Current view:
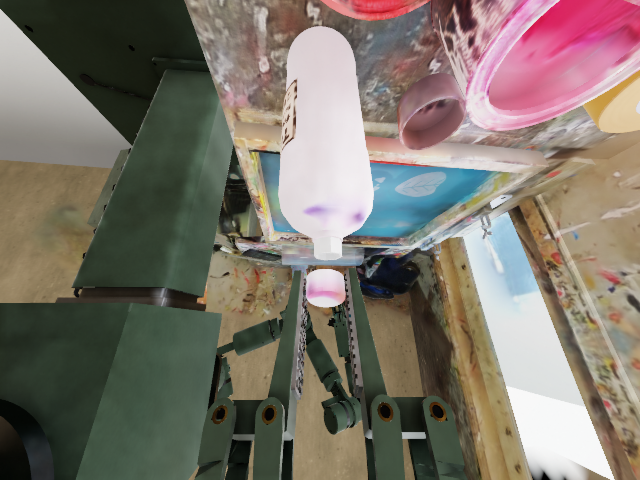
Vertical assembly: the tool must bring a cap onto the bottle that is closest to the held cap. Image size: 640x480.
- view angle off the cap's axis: 58 deg
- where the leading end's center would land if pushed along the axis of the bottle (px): (324, 254)
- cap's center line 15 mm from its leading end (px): (325, 298)
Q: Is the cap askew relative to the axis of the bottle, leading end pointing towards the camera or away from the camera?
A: away
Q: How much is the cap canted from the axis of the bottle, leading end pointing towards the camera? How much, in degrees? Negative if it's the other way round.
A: -21
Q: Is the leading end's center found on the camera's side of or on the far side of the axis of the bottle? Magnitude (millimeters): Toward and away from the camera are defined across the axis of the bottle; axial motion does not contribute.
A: Unclear from this view: probably between 14.0 mm to the camera's side and 2.0 mm to the camera's side. I'd look again from closer, or from another side.
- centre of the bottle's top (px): (328, 256)
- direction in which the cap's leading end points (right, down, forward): [0.00, -0.73, 0.69]
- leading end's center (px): (325, 279)
